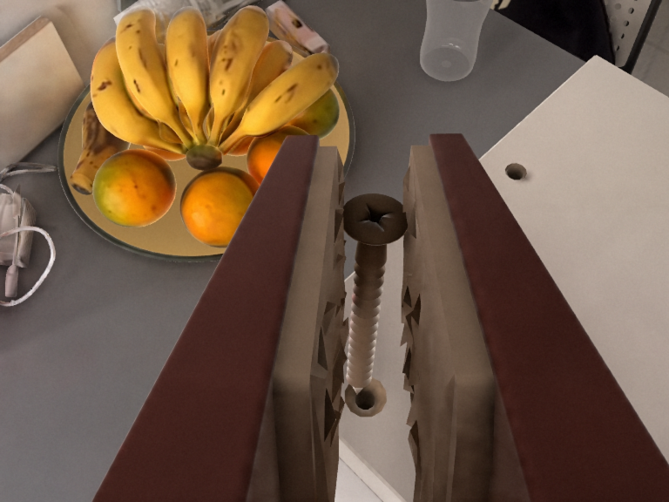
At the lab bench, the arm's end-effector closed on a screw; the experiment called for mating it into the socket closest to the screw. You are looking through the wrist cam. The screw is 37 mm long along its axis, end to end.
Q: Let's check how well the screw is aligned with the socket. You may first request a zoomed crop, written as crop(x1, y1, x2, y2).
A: crop(240, 222, 520, 502)
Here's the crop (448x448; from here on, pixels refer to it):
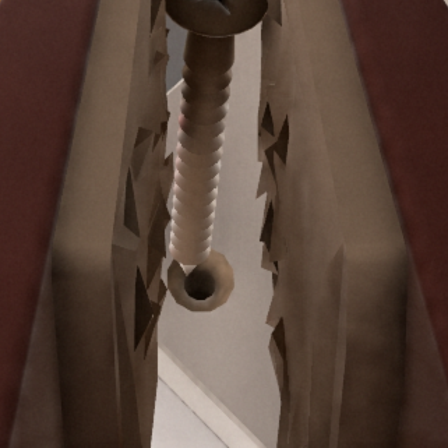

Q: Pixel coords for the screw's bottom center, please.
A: x=187, y=276

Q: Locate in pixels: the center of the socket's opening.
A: x=200, y=278

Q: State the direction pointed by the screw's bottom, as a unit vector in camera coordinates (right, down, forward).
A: [-0.02, 0.67, 0.74]

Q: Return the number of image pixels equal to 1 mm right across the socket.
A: 8.8

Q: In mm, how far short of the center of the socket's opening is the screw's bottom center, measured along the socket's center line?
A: 22.7 mm

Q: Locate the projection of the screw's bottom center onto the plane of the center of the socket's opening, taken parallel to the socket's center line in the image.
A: x=181, y=339

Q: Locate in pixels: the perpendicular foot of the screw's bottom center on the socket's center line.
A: x=209, y=204

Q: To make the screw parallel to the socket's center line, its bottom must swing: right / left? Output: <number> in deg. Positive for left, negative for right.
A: 0

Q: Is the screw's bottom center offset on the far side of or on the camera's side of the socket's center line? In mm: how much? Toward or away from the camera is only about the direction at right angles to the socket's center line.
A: 7.1 mm to the camera's side

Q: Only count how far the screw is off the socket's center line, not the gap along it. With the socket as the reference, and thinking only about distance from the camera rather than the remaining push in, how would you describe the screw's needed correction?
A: Further from the camera

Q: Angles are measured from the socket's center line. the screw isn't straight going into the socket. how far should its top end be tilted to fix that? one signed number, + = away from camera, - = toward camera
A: -12°
